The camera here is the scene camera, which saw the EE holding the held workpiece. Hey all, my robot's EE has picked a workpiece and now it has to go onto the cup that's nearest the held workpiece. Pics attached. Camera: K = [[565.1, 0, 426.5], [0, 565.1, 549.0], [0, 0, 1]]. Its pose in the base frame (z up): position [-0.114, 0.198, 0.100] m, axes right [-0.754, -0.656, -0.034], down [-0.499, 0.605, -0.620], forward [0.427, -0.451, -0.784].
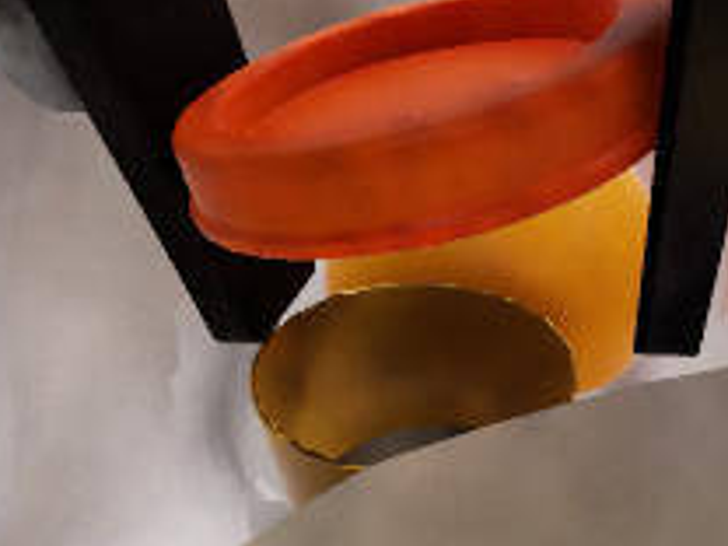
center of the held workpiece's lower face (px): [422, 143]
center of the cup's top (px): [412, 360]
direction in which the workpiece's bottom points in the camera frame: [0.21, 0.60, 0.77]
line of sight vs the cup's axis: 57°
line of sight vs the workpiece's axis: 74°
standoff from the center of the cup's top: 24.2 mm
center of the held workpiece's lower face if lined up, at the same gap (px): [400, 157]
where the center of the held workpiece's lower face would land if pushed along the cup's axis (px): [429, 343]
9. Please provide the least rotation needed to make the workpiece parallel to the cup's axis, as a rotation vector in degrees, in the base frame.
[7, -8, 0]
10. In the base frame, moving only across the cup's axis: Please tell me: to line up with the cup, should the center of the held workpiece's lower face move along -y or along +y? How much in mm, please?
+y, 4.6 mm
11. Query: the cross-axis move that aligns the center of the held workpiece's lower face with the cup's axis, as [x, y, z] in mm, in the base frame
[-1.0, 4.6, 0.0]
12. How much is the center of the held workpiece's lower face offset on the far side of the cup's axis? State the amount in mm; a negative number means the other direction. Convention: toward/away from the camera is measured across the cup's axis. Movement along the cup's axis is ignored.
4.1
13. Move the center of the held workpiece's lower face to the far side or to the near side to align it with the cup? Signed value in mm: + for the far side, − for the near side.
-4.1
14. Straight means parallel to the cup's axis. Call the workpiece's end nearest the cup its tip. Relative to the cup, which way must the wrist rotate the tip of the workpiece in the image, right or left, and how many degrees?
Left, 10 degrees
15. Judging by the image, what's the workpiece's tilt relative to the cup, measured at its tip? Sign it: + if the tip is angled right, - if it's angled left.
10°
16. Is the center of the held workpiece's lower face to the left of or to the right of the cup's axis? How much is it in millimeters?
right, 2.4 mm
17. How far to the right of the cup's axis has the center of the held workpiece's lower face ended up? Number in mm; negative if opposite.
2.4
